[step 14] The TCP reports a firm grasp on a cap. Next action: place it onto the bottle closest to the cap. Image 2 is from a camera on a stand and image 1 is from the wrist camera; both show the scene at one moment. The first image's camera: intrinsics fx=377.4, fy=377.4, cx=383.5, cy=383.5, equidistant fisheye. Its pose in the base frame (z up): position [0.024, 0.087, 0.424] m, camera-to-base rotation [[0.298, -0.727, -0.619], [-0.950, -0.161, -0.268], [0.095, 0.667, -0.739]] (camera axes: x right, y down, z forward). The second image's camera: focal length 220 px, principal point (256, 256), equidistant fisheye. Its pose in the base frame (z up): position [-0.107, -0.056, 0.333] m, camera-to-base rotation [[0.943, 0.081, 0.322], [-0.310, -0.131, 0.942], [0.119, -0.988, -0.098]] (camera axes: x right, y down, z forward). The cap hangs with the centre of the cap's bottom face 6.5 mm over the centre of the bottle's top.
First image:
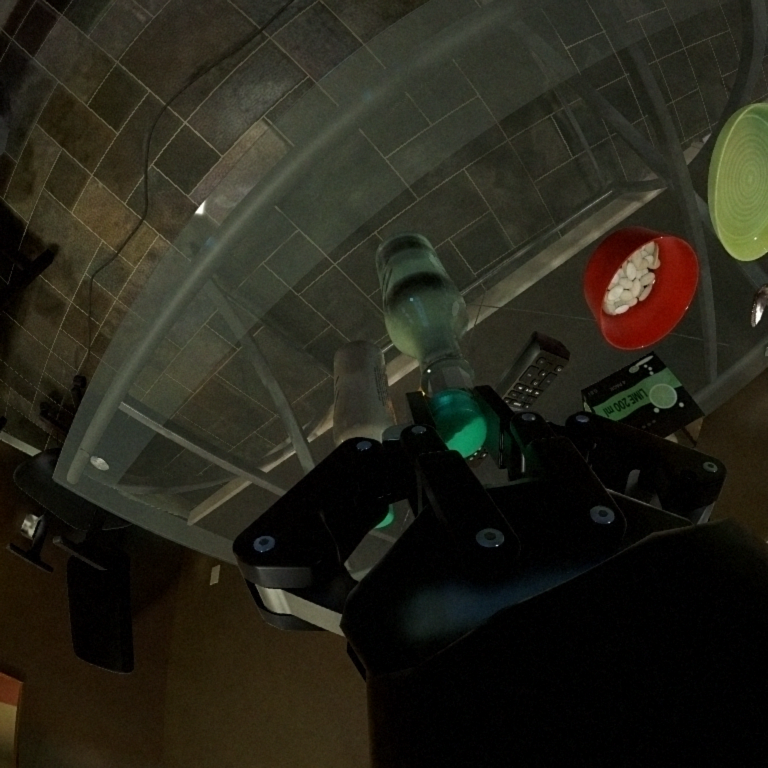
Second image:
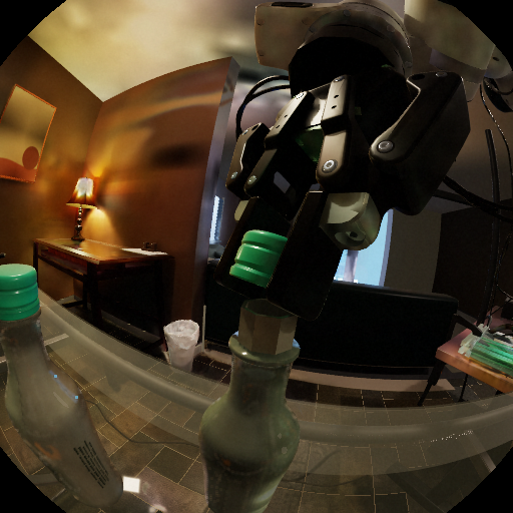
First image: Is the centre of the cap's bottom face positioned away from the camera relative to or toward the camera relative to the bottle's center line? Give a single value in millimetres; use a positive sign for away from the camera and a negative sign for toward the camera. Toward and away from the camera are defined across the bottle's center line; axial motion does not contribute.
0
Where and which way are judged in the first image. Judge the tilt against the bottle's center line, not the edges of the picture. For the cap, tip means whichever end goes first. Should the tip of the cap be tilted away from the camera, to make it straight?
No
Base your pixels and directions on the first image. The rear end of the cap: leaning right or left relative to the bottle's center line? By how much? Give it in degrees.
4° right
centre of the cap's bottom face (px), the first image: (450, 415)
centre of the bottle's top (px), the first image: (454, 402)
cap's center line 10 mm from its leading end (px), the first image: (454, 426)
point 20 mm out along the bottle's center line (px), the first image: (465, 435)
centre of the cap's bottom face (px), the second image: (263, 287)
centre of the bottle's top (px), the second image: (270, 307)
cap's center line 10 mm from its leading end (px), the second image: (272, 260)
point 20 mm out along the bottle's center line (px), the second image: (277, 250)
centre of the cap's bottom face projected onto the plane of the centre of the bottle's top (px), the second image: (260, 304)
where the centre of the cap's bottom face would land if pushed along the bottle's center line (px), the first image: (446, 404)
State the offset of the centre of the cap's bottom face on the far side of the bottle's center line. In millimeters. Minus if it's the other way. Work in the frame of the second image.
2
